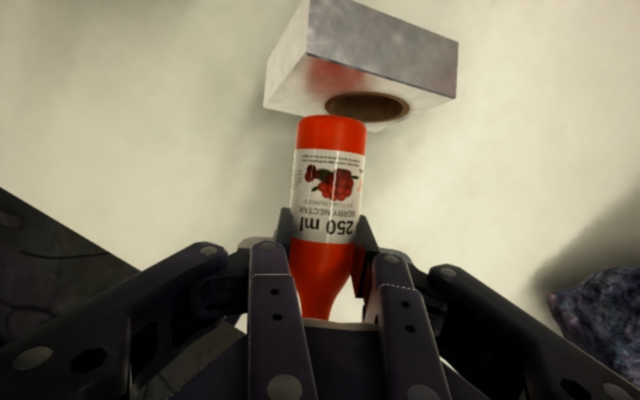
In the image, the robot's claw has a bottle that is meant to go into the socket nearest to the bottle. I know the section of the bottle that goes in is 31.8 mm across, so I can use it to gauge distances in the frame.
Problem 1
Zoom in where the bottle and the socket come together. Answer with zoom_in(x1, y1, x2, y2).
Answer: zoom_in(110, 10, 480, 380)
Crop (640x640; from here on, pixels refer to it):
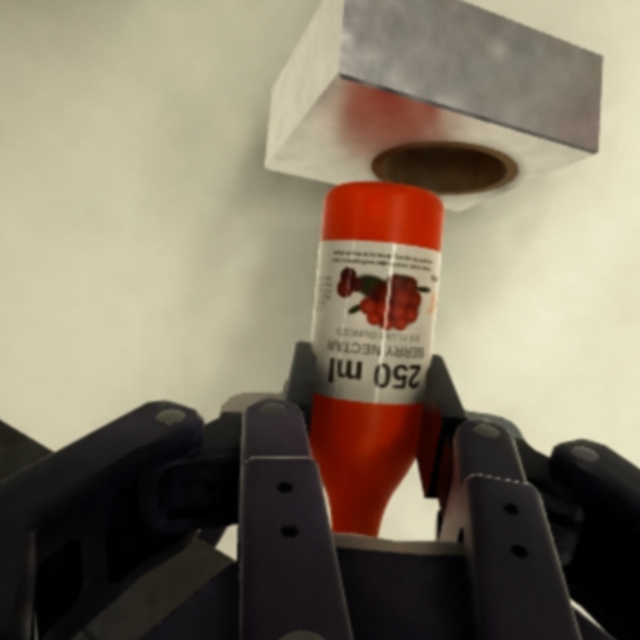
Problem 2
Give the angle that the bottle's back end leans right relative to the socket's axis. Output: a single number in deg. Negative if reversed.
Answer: -0.8
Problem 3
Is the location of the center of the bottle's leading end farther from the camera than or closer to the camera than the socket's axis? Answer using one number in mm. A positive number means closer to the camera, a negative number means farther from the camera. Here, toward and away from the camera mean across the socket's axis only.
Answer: 4
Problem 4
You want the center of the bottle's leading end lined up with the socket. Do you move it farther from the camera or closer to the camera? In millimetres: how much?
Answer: 4 mm farther
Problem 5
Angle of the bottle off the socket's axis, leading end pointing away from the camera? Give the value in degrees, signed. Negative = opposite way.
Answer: -6.1
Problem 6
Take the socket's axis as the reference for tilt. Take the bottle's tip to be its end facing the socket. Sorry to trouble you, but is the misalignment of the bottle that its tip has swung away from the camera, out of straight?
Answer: No
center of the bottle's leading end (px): [385, 193]
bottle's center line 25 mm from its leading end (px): [376, 287]
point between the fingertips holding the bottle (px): [364, 385]
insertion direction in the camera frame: [0.08, -0.99, 0.08]
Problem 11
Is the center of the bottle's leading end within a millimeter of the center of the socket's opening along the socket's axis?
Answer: no
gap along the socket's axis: 8 mm
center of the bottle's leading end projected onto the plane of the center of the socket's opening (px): [387, 162]
